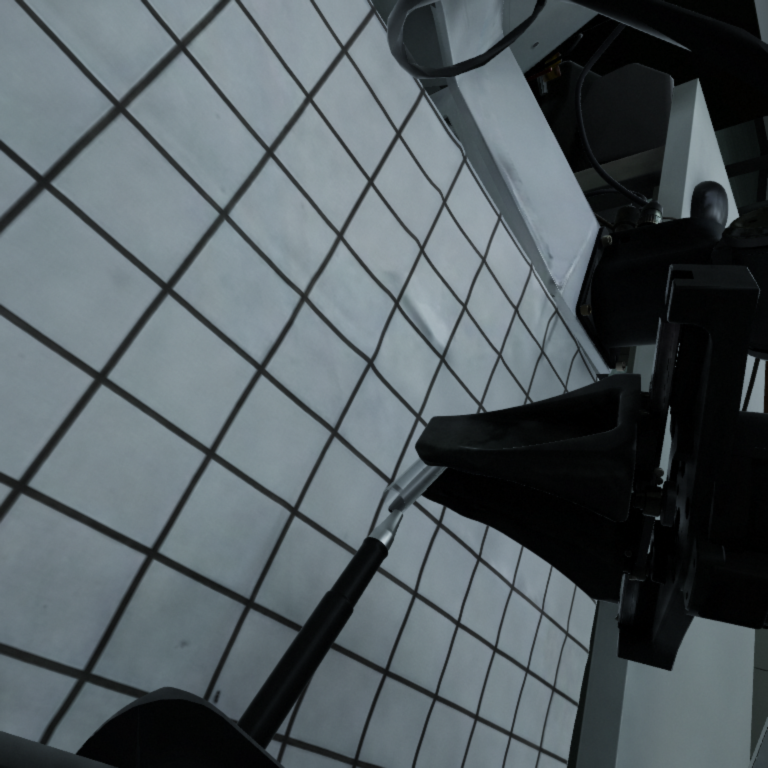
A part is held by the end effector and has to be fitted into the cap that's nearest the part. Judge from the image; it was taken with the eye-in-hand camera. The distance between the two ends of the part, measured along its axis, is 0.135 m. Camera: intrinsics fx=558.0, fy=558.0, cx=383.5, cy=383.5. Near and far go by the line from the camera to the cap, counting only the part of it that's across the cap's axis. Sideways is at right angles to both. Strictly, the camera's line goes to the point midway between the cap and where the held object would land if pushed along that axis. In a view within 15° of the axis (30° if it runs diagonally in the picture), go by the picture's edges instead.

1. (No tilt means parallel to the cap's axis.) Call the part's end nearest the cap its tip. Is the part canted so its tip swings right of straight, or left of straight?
Left
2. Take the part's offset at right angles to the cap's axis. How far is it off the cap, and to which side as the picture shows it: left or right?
3.7 mm to the right
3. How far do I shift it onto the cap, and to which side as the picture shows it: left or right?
3.7 mm to the left
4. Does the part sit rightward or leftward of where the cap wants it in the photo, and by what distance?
Rightward, 3.7 mm
